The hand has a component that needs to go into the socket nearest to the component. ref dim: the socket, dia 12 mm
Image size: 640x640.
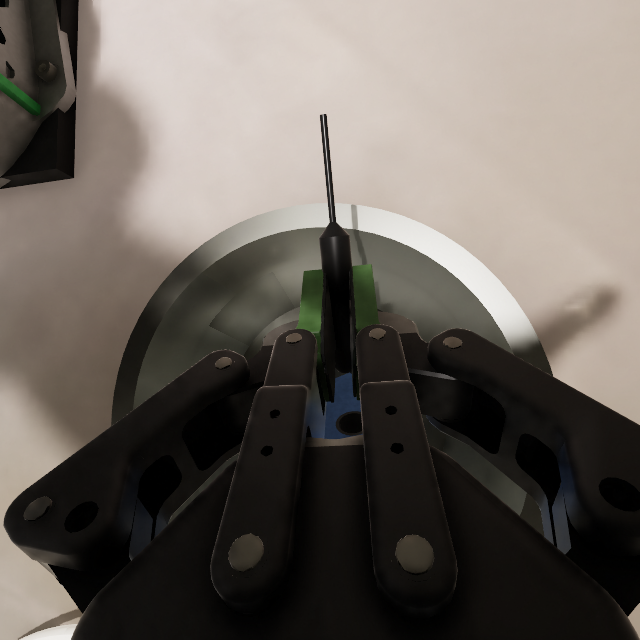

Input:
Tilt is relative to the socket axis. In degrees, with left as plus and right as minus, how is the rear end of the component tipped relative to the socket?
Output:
-2°
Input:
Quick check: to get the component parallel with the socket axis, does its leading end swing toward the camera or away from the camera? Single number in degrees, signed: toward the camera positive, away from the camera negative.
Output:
-15
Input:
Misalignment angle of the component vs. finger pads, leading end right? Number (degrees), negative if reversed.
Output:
0
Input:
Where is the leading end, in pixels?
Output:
(346, 370)
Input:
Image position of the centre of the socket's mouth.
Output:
(353, 422)
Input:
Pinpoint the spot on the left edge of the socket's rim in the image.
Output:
(338, 424)
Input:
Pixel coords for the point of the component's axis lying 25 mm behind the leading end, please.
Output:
(340, 305)
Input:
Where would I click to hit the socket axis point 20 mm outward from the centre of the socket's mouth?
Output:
(348, 383)
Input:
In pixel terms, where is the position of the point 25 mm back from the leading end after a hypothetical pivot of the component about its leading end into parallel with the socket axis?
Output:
(338, 311)
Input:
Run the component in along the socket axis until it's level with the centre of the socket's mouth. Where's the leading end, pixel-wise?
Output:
(353, 423)
